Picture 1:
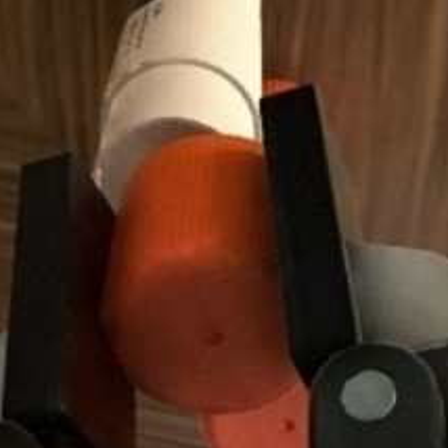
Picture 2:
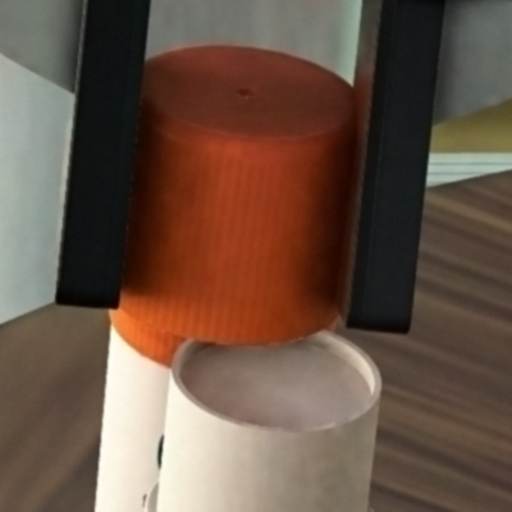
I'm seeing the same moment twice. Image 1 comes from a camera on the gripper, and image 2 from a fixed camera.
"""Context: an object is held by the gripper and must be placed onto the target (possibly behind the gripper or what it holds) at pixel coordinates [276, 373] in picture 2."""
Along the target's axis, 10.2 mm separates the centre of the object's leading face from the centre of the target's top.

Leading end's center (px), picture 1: (218, 218)
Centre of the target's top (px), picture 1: (172, 190)
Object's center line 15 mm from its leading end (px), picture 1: (214, 287)
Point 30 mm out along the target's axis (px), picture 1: (156, 312)
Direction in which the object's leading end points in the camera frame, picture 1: [0.08, -0.52, 0.85]
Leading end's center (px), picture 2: (220, 288)
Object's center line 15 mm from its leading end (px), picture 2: (236, 168)
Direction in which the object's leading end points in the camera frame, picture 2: [-0.12, 0.89, 0.45]
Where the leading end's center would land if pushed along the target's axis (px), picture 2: (212, 365)
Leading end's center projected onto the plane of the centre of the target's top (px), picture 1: (220, 182)

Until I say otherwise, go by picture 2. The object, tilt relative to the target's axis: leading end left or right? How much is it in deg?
1.5 degrees left

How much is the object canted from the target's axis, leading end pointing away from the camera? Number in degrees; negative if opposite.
-4.1

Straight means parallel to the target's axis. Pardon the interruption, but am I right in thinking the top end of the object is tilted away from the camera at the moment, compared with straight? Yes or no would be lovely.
Yes

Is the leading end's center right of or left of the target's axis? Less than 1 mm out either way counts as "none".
Left

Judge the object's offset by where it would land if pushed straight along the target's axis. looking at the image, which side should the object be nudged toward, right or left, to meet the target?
right

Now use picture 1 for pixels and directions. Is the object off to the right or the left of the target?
It's off to the right.

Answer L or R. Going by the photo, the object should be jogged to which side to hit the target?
L
